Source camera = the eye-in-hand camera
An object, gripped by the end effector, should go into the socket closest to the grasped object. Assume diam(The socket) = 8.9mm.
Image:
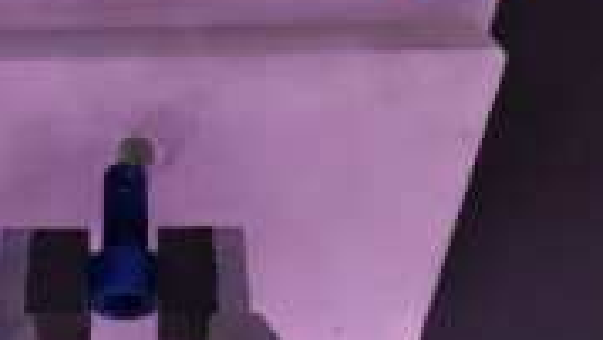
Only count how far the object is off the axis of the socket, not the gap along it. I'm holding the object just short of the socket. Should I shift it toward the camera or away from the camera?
I should shift it away from the camera.
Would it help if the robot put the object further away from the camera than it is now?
Yes
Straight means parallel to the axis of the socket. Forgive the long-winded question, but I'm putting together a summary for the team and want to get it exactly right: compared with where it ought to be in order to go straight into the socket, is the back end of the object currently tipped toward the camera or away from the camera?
Away
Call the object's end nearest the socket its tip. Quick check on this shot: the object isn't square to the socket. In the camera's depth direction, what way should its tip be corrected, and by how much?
Away from the camera, 15°
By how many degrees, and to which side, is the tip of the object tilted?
4° to the right
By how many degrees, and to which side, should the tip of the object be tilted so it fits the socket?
4° to the left
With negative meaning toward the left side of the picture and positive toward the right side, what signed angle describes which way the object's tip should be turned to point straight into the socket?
-4°
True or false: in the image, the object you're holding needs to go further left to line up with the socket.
False
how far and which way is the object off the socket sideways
2.3 mm left
